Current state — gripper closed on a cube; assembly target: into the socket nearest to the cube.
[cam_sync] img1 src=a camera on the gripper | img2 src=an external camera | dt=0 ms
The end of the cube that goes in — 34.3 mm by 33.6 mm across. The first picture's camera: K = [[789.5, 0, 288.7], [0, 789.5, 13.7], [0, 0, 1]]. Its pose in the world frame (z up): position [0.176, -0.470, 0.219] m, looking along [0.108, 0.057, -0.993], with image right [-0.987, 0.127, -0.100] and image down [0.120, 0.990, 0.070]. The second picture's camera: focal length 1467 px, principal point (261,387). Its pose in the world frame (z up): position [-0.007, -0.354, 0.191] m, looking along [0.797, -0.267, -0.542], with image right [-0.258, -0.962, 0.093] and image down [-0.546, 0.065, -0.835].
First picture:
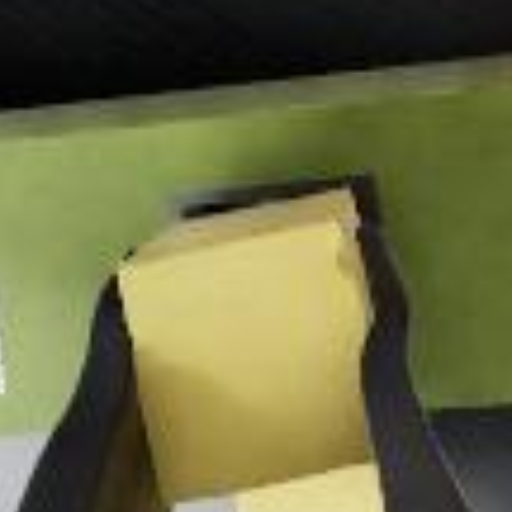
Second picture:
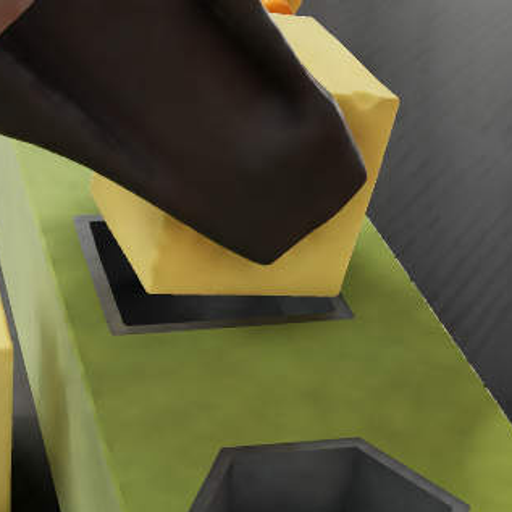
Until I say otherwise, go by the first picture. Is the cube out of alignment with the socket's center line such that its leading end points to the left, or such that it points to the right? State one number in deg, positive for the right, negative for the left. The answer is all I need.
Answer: 2
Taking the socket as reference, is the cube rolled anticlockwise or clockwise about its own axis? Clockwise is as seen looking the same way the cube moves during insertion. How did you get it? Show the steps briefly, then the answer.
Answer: Across its leading end, its midline runs from (192,313) to (375,276)
Matched to the socket, that would run from (191,303) to (376,287)
So it's rolled about 6° anticlockwise
Final answer: Anticlockwise
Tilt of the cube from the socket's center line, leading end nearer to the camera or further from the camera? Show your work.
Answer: If it were straight, the cube would be seen about 24° from end-on
It's seen about 16° from end-on
Its back end leans 24 - 16 = 8° nearer to the camera, so its leading end points further from the camera
Final answer: Further
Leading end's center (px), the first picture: (283,295)
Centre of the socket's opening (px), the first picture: (284,287)
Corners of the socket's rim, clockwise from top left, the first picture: (181,205), (367,188), (389,369), (205,382)
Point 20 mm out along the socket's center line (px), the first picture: (271,338)
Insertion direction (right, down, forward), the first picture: [0.10, -0.07, 0.99]
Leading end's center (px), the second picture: (210,244)
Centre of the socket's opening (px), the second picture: (207,265)
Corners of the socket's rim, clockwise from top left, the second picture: (86,221), (279,214), (338,314), (124,326)
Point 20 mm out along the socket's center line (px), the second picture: (216,153)
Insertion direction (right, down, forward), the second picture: [-0.09, 0.84, 0.54]
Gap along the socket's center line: 4.1 mm
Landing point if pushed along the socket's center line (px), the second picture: (208,266)
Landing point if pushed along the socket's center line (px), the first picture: (285,286)
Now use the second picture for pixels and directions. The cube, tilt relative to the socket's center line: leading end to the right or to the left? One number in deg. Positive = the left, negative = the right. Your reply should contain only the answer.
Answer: 8
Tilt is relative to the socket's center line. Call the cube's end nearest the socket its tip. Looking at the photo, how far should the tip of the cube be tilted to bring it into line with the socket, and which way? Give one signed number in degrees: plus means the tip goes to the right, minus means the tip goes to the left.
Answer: 8°
